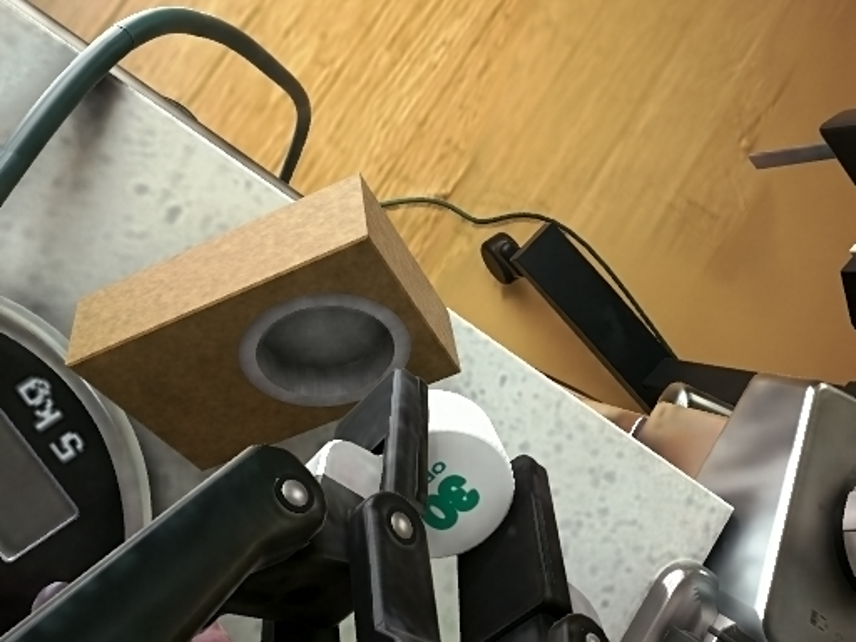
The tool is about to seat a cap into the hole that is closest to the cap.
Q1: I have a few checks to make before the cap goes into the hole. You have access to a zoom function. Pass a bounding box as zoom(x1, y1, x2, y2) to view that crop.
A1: zoom(200, 80, 710, 590)
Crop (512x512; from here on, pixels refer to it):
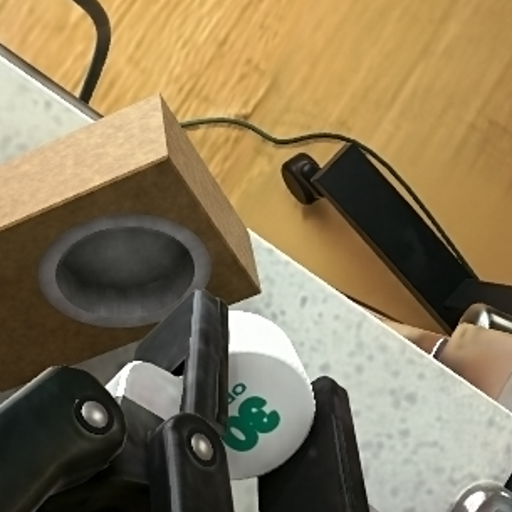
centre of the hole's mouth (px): [126, 274]
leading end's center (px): [226, 376]
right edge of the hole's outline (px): [194, 266]
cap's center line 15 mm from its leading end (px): [239, 415]
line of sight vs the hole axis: 49 degrees
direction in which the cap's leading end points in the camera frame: [-0.17, -0.36, 0.92]
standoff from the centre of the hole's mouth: 32.9 mm
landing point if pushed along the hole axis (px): [208, 258]
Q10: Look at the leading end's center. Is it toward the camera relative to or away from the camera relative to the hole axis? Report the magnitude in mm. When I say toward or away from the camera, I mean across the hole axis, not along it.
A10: toward, 2.3 mm
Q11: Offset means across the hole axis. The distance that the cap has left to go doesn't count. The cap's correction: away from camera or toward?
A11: Away from the camera.
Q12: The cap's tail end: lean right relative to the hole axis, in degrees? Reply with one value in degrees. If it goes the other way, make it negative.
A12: 3
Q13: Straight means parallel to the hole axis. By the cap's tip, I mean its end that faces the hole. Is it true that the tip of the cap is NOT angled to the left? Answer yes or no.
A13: no
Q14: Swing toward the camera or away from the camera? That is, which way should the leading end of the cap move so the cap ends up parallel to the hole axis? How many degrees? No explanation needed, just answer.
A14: toward, 25 degrees
